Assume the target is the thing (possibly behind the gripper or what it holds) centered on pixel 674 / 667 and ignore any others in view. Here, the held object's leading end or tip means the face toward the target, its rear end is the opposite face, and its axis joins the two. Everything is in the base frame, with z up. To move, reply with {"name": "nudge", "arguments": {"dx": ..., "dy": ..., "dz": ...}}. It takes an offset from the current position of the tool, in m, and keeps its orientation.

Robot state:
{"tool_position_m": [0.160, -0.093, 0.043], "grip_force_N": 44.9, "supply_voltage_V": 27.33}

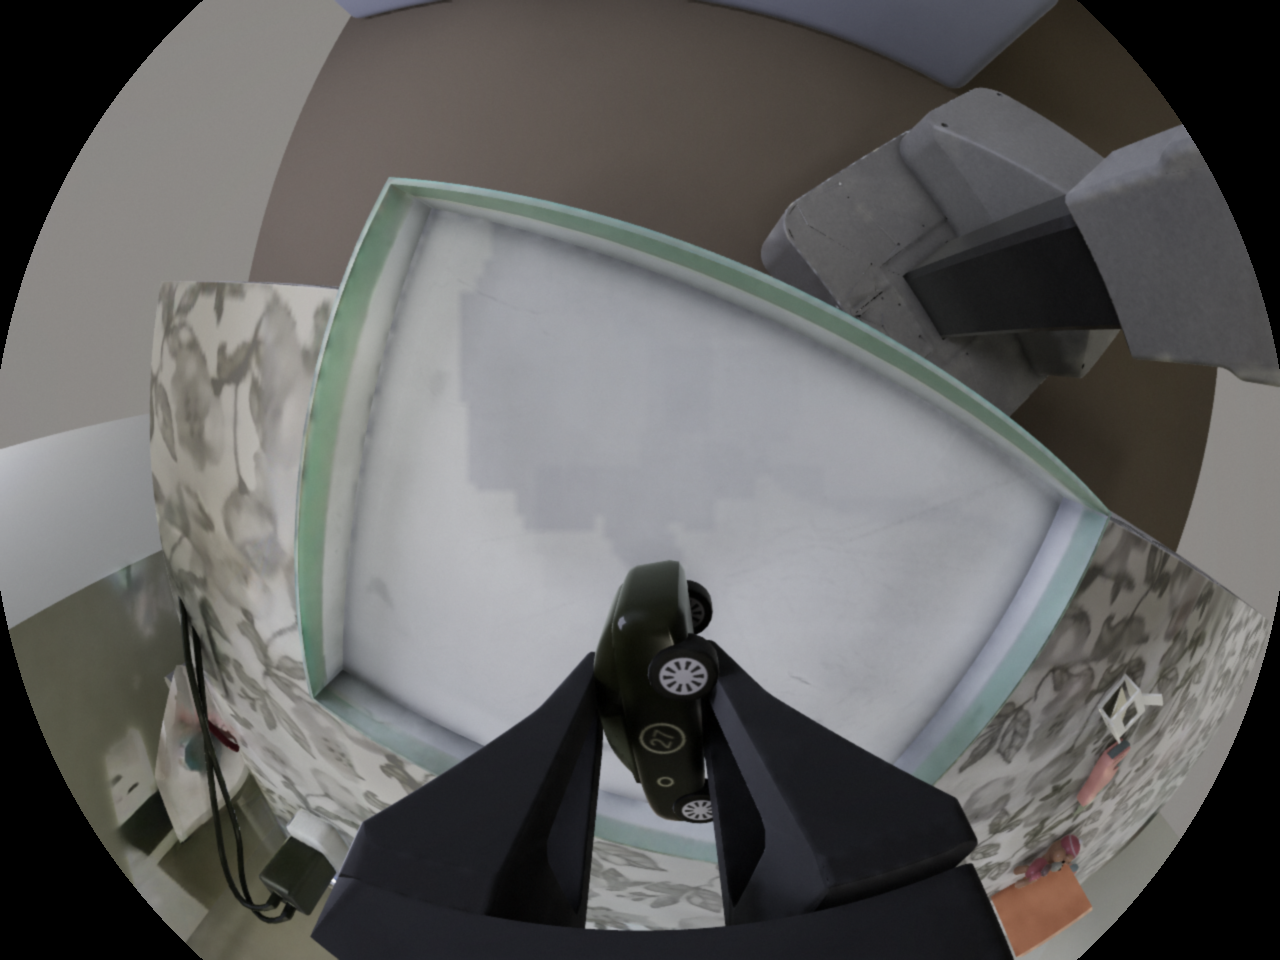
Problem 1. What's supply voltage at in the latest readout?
27.33 V
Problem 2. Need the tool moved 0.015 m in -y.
{"name": "nudge", "arguments": {"dx": 0.000, "dy": -0.015, "dz": 0.000}}
